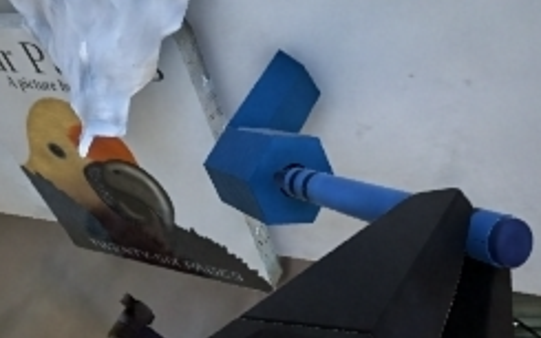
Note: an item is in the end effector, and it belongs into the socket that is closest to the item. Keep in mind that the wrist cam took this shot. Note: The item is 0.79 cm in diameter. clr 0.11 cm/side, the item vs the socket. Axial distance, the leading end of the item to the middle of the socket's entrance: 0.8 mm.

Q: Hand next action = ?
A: Swing the item's back end 3 deg away from the camera, pivoting on its leading end. Move the item 5.8 mm away from the camera. Then push it straight in.
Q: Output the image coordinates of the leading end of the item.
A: (278, 176)
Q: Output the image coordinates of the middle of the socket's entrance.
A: (294, 180)
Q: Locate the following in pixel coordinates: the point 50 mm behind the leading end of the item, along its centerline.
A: (378, 205)
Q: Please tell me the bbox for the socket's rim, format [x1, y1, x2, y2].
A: [278, 163, 309, 197]
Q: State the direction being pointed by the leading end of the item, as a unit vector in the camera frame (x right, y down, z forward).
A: [-0.39, -0.04, 0.92]
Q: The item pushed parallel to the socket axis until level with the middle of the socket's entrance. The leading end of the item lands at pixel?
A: (277, 176)
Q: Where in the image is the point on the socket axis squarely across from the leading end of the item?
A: (295, 181)
